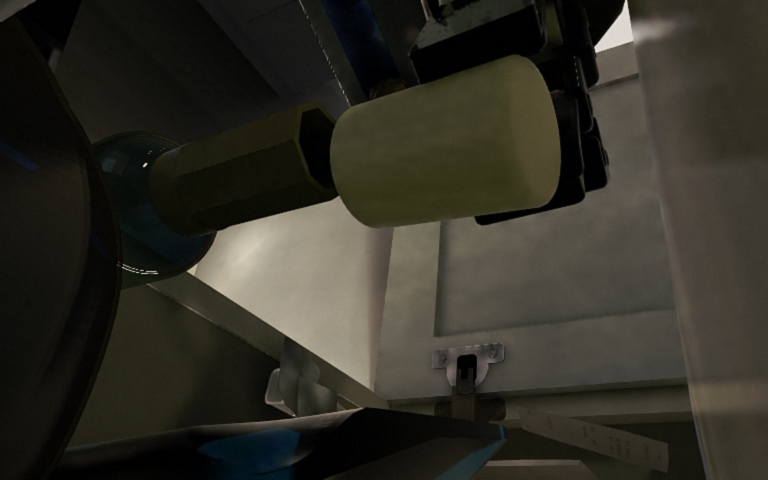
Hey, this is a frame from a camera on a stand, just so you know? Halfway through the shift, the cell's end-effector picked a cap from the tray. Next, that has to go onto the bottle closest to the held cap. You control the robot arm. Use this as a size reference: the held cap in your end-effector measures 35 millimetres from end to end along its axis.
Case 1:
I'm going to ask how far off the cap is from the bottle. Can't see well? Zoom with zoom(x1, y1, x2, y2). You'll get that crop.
zoom(300, 40, 640, 380)
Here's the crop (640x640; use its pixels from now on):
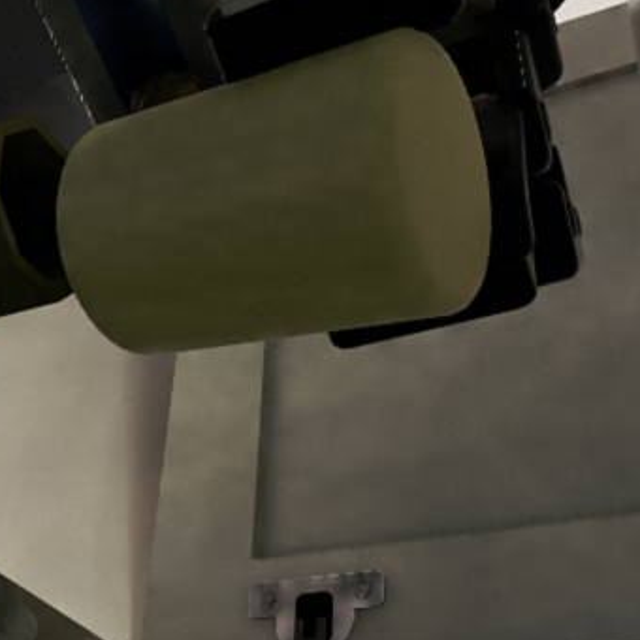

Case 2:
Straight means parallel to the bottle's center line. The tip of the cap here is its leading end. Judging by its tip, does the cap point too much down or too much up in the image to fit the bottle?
up

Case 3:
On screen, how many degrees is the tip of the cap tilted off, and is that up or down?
3°, up

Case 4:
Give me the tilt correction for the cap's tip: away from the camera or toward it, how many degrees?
Toward the camera, 11°

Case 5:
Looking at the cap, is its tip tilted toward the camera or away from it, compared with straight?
away

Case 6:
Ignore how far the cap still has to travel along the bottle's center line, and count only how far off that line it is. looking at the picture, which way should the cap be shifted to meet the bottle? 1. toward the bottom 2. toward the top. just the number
2
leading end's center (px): (129, 241)
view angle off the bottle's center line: 61°
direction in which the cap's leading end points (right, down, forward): [-0.81, 0.09, 0.58]
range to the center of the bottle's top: 11.2 cm
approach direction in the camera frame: [-0.89, 0.19, 0.42]
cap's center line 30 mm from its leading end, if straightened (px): (413, 162)
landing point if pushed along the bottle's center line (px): (63, 259)
